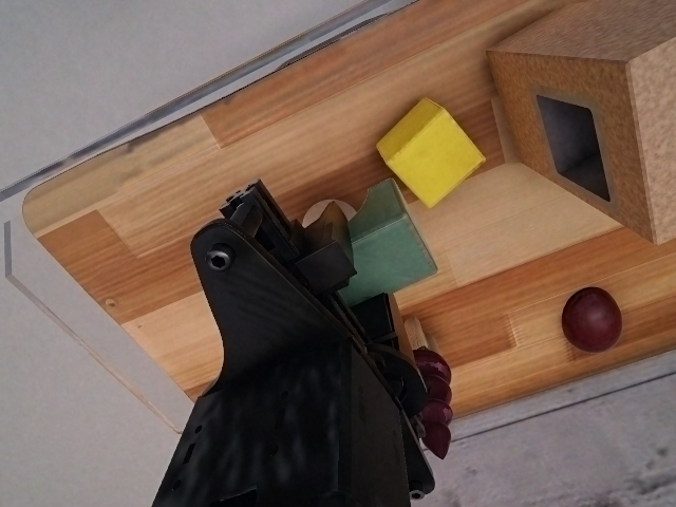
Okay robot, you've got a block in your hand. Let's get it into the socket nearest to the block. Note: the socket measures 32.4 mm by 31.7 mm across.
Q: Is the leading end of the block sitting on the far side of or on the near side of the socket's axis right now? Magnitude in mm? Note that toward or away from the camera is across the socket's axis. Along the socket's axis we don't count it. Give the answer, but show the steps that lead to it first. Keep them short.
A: Leading end at (415, 223), socket at (571, 146)
Gap along the axis ≈ 56.3 mm
Pushed straight in, it lands at (566, 147)
Its miss has a component of 5.2 px to the far side
Scale that way ≈ 1.3 px/mm
Offset = 5.2 / 1.3 = 4.0 mm
=> 4.0 mm to the far side
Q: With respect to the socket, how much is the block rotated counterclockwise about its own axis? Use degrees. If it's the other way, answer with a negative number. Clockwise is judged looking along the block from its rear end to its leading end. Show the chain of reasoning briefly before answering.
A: Across its leading end, its midline runs from (399, 192) to (430, 250)
Matched to the socket, that would run from (398, 190) to (431, 252)
So it's rolled about 6° clockwise
=> -6
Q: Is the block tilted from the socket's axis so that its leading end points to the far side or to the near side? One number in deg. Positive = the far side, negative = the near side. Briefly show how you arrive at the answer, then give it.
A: If it were straight, the block would be seen about 89° from end-on
It's seen about 92° from end-on
Its rear end leans 92 - 89 = 3° to the far side, so its leading end points to the near side
=> -3
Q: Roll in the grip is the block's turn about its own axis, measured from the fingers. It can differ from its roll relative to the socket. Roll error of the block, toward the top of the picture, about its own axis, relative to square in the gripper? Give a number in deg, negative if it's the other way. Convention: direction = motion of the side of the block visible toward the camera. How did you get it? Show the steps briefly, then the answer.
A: Across its leading end, its midline runs from (399, 192) to (430, 250)
Square in the fingers, that would run from (398, 189) to (431, 253)
So it's rolled about 8° toward the bottom of the picture
=> -8
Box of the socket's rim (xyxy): [535, 94, 611, 203]
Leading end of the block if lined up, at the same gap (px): (416, 223)
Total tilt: 3°
